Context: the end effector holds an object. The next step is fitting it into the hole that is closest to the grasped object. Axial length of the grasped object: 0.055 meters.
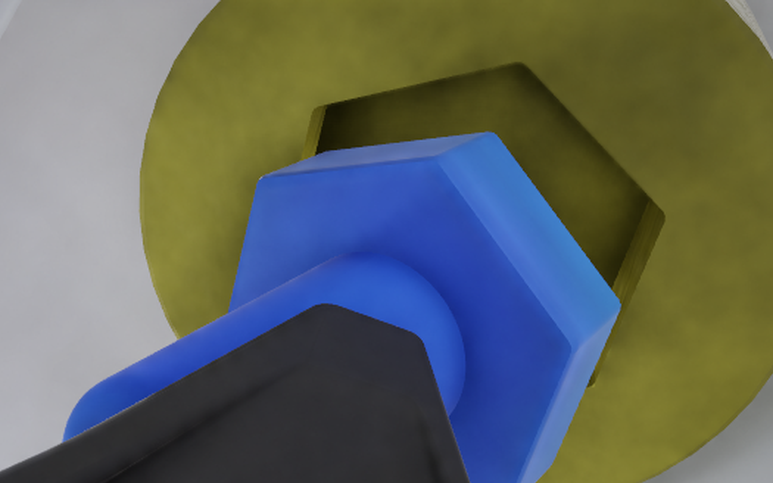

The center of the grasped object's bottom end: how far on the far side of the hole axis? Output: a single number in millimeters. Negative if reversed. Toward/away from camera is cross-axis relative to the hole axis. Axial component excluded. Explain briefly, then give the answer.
Leading end at (436, 306), hole at (458, 252)
Gap along the axis ≈ 12.0 mm
Pushed straight in, it lands at (446, 263)
Its miss has a component of 13.7 px further from the camera
Scale that way ≈ 6.58 px/mm
Offset = 13.7 / 6.58 = 2.1 mm
So: 2.1

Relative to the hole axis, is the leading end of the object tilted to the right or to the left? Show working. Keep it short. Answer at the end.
Leading end at (436, 306)
10 mm back along its center line: (396, 333)
If it were straight, that would be at (426, 347)
The difference has a component of 32.6 px to the left
At about 8.42 px/mm, that's 32.6 / 8.42 = 3.9 mm
Its tail end leans asin(3.9 / 10) = 23° that way, so its leading end points to the right
So: Right

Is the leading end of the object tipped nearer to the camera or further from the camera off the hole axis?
Further

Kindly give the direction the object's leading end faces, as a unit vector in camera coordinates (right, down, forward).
[0.55, -0.31, 0.77]

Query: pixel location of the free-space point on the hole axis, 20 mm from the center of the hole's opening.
(442, 326)

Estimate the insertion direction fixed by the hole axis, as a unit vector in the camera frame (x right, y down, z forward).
[0.20, -0.47, 0.86]
